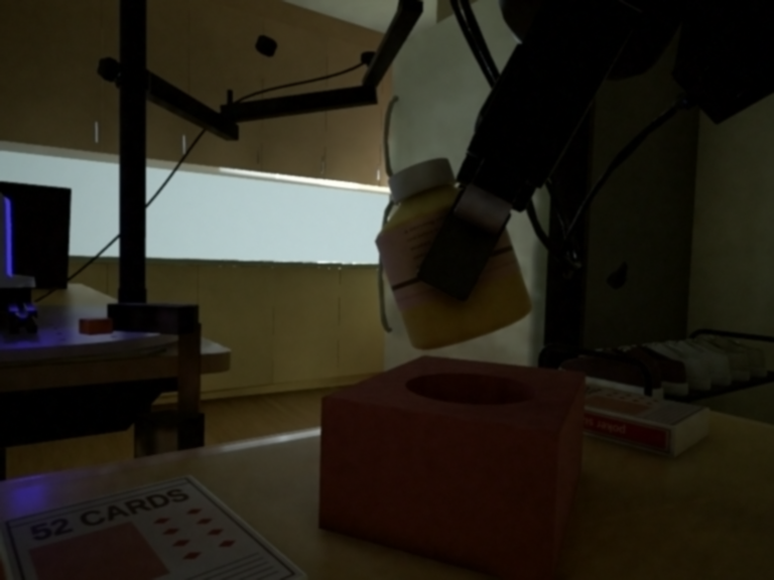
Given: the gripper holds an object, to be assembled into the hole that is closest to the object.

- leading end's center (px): (473, 331)
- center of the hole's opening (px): (470, 387)
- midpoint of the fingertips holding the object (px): (433, 296)
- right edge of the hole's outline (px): (538, 391)
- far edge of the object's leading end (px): (473, 325)
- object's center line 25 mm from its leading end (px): (454, 277)
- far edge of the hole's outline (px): (470, 373)
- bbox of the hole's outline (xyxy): [405, 373, 537, 404]
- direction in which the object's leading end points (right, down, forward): [0.32, 0.95, -0.01]
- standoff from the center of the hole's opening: 25.2 mm
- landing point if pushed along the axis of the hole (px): (471, 389)
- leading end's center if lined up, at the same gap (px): (472, 330)
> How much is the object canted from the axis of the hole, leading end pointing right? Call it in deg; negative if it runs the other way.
21
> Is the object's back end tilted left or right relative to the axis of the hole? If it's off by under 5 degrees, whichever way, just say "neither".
left
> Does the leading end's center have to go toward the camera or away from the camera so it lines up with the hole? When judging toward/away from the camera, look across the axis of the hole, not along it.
away
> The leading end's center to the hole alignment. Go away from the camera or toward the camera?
away
